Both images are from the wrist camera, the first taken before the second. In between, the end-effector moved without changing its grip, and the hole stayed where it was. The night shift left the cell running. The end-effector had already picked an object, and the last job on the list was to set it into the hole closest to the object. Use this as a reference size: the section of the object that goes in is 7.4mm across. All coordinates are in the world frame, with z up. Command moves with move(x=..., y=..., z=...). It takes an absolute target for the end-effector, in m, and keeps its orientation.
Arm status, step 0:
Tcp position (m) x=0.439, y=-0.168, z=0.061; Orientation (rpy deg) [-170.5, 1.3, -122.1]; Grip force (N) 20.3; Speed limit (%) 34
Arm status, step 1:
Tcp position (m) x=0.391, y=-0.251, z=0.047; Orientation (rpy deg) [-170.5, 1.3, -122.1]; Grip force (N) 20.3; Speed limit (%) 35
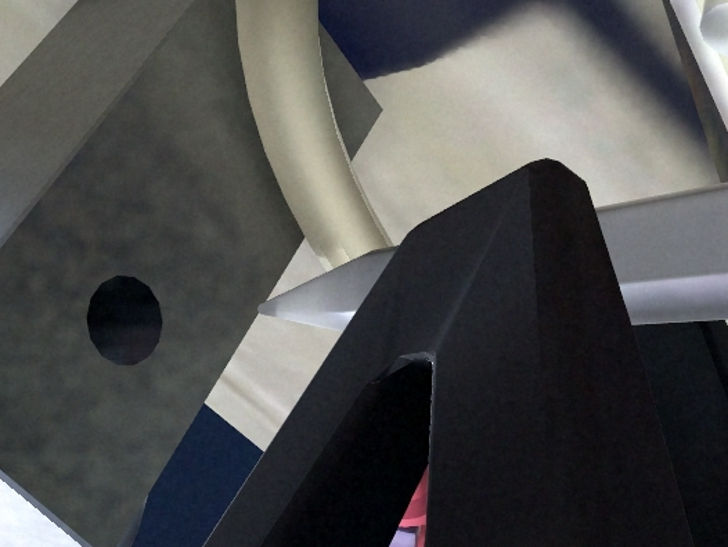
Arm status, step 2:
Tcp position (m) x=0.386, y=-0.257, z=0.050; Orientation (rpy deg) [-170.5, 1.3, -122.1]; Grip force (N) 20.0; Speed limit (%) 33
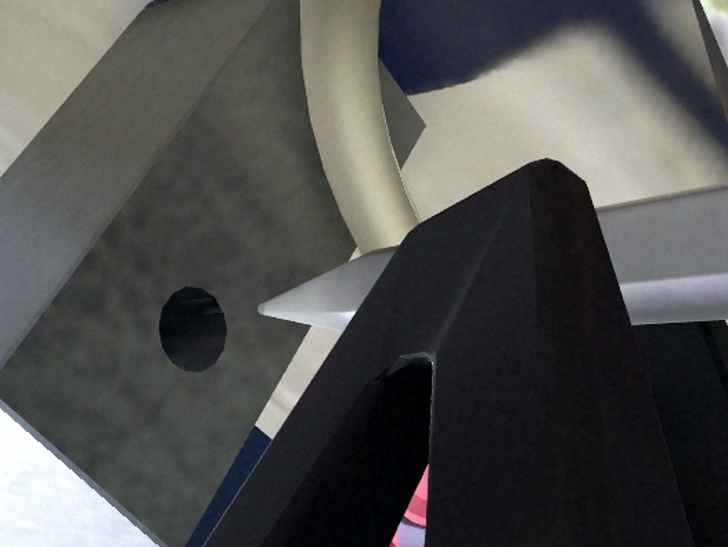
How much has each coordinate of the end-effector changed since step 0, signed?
x=-0.053, y=-0.089, z=-0.011
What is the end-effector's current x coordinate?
0.386
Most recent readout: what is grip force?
20.0 N
